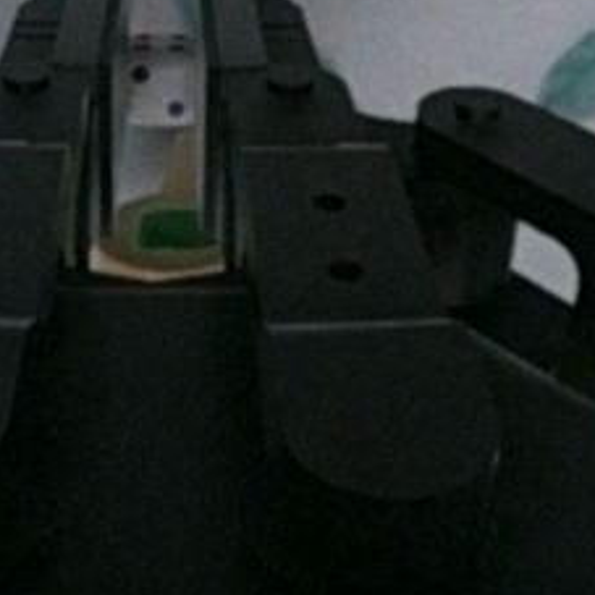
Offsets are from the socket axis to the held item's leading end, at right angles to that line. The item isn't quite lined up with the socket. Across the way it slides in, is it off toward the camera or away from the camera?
away
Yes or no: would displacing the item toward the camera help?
Yes
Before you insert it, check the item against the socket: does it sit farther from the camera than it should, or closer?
Farther
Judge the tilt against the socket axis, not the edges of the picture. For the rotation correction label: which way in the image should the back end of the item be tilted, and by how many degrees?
Left, 4.7°
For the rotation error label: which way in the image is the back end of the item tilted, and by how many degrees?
Right, 4.7°
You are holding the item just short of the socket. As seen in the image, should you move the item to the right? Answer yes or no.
Yes
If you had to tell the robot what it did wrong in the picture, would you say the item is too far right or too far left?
I'd say it's too far left.
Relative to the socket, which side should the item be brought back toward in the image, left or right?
Right
